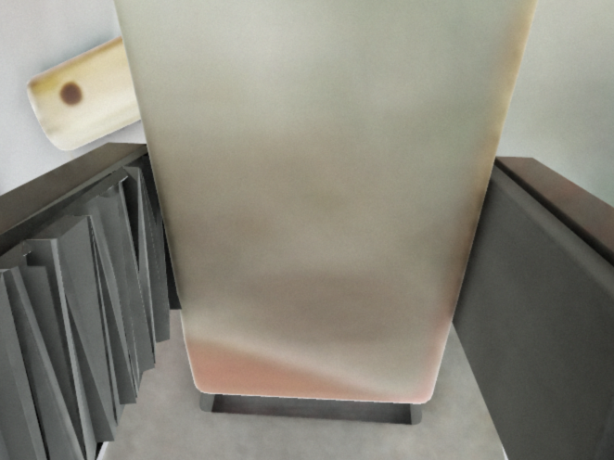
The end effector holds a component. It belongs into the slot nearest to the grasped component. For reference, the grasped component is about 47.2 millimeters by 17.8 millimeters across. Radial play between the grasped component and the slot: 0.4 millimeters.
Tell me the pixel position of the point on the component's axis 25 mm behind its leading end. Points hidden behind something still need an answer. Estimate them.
(314, 278)

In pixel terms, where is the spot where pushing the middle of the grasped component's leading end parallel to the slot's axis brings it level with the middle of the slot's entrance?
(312, 386)

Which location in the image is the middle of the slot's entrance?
(311, 379)

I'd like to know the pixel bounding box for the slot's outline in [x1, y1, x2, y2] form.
[195, 339, 422, 425]

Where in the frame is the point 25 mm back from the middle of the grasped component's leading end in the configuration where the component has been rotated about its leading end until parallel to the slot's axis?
(314, 285)

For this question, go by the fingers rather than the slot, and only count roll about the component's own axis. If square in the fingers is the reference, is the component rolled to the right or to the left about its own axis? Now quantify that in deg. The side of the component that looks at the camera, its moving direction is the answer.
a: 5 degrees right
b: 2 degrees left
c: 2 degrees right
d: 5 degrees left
b

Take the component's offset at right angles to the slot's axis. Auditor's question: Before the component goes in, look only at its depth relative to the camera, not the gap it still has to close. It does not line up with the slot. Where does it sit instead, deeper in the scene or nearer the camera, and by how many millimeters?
Nearer the camera, 1.6 mm

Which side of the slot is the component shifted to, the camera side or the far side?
The camera side, 1.6 mm.

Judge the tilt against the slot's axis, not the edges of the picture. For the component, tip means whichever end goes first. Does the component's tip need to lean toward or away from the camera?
It needs to lean away from the camera.

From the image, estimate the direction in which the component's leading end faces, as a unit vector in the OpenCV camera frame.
[-0.02, 0.78, 0.63]

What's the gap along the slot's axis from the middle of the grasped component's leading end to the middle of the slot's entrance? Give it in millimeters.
7.7 mm

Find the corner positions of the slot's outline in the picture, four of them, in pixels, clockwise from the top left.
(214, 339), (415, 351), (422, 425), (195, 411)

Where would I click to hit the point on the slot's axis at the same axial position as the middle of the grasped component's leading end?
(311, 360)

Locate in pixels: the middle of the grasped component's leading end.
(313, 366)

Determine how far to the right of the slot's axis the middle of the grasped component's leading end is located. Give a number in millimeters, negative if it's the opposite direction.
0.3
